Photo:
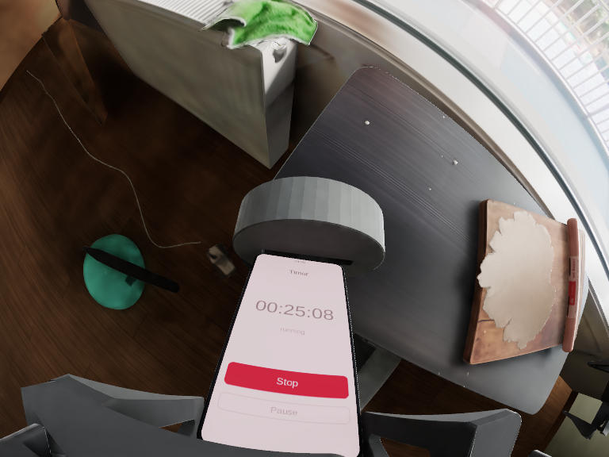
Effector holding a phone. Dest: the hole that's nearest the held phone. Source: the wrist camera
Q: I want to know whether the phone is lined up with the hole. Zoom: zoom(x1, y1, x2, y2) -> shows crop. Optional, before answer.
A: zoom(110, 137, 430, 457)
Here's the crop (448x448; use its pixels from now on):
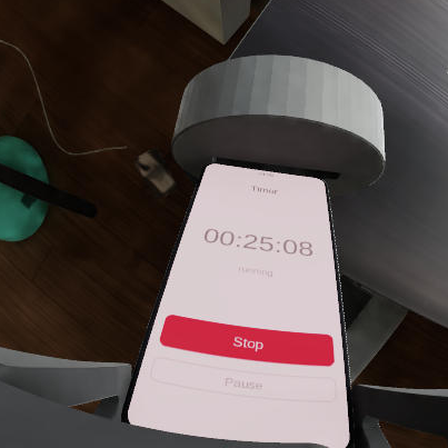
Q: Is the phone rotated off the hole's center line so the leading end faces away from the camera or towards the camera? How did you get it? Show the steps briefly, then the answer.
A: If it were straight, the phone would be seen about 70° from end-on
It's seen about 35° from end-on
Its rear end leans 70 - 35 = 35° towards the camera, so its leading end points away from the camera
=> away
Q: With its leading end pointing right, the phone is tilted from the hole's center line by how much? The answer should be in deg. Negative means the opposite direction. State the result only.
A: -1
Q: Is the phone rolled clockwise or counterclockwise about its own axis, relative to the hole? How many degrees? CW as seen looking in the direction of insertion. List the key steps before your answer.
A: Across its leading end, its midline runs from (211, 166) to (319, 182)
Matched to the hole, that would run from (211, 165) to (319, 183)
So it's rolled about 1° counterclockwise
=> counterclockwise, 1°
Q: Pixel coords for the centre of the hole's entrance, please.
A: (276, 169)
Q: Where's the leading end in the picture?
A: (265, 174)
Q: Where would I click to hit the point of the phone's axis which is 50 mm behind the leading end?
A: (259, 231)
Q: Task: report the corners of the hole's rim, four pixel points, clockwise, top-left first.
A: (212, 156), (342, 173), (336, 179), (213, 164)
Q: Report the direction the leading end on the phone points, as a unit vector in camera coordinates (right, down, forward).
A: [0.04, -0.45, 0.89]
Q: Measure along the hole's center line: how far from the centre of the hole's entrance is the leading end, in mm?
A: 3.8 mm
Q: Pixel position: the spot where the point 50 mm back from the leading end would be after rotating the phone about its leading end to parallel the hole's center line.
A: (256, 256)
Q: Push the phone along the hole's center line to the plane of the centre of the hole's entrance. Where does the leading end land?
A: (266, 169)
